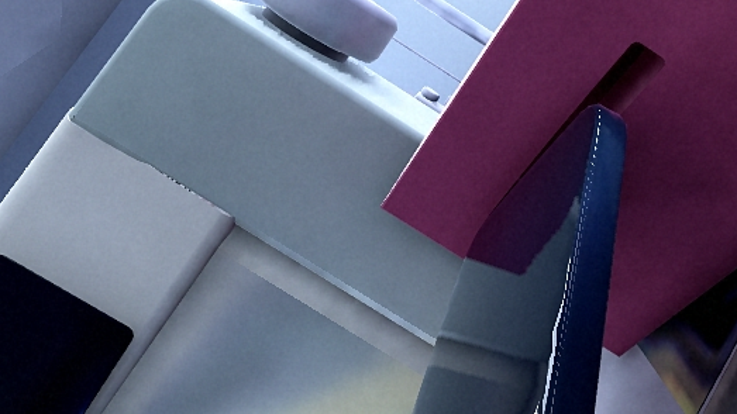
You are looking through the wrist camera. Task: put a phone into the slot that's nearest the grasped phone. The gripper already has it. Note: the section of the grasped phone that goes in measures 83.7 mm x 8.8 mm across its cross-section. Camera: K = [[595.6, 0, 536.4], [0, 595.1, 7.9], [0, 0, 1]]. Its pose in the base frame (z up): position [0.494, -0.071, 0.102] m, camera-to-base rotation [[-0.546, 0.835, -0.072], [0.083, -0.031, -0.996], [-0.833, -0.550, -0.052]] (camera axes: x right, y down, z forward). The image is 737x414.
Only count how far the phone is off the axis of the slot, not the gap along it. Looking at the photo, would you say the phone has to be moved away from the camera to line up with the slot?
No
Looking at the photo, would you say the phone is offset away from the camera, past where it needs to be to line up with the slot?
Yes
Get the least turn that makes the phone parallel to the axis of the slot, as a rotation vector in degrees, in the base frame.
[5, -4, 7]
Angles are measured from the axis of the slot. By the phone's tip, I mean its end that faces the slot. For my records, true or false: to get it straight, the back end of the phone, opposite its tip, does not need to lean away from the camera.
True
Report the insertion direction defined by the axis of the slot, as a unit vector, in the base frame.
[-0.55, -0.83, 0.00]
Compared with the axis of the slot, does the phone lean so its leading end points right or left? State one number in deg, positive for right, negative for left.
-3.8
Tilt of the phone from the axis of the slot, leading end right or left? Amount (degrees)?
Left, 3.8°
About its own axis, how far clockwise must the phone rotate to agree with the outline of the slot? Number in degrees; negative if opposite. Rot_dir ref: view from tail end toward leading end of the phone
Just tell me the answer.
1.2
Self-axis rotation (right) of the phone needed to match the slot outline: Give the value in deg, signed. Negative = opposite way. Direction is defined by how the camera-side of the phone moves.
1.2
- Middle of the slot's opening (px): (564, 150)
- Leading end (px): (540, 175)
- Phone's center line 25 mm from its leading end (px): (520, 256)
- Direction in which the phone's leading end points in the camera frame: [0.20, -0.58, 0.79]
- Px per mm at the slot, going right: 3.5
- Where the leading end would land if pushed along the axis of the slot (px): (547, 153)
